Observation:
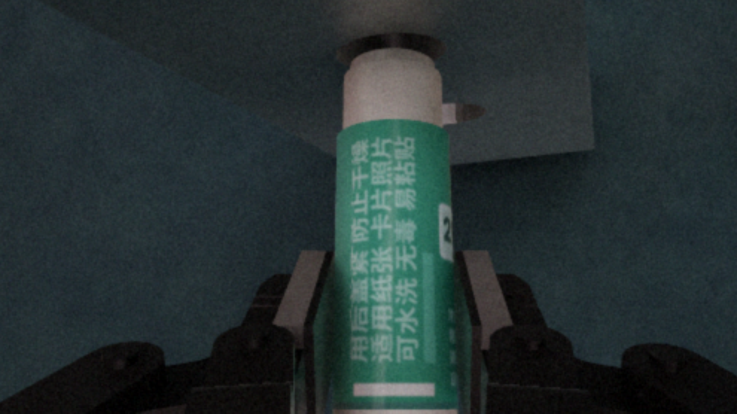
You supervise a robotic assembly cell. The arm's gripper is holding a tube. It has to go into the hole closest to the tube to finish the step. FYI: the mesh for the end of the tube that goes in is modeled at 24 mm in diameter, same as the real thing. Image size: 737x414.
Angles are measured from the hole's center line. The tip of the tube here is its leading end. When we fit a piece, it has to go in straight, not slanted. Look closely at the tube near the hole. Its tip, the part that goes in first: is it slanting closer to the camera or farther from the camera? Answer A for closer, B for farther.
B

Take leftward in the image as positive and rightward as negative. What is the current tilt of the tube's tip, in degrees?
-3°

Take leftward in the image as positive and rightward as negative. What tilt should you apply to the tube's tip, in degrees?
3°

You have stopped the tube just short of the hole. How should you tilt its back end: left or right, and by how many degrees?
Right, 3°

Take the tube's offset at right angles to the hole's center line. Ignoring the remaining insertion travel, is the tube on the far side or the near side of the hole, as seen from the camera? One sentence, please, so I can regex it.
It is on the near side.

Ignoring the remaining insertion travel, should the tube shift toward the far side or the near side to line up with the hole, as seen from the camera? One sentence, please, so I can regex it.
It should shift toward the far side.

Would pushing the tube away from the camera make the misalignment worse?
No
